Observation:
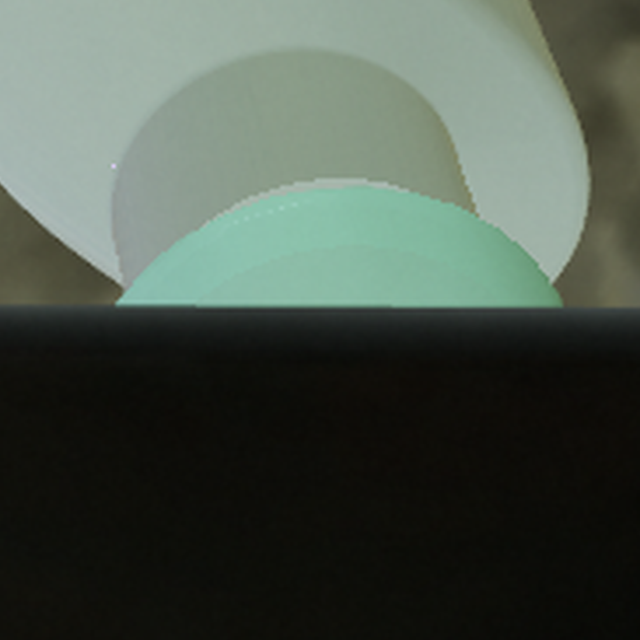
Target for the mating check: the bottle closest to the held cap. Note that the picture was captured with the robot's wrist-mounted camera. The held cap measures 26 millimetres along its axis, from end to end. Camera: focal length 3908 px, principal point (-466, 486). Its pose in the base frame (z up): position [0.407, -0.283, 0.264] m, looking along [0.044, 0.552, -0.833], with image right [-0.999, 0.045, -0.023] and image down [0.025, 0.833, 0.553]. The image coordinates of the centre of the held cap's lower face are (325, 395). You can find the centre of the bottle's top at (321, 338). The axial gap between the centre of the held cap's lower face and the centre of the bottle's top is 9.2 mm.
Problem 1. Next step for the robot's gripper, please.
Move the held cap 0.5 mm right and 2.9 mm away from the camera. Then guide it straight on.
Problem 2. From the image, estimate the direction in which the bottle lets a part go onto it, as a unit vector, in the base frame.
[0.00, 0.00, -1.00]
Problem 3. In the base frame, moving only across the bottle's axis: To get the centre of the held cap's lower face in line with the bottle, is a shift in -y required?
No
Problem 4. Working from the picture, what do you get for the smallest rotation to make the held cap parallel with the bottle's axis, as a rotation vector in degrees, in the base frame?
[1, 0, 0]
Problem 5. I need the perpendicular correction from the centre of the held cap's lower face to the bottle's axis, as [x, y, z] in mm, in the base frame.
[-1.3, 2.6, 0.0]
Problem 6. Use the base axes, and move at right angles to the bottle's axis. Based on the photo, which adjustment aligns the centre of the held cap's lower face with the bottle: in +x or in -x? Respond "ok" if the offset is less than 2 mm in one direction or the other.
ok
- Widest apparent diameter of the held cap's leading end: 500 px
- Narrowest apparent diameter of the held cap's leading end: 400 px
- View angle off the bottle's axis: 33°
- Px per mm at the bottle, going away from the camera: 17.5
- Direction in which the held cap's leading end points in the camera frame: [0.01, -0.57, 0.82]
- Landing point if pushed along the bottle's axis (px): (297, 291)
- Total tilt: 1°
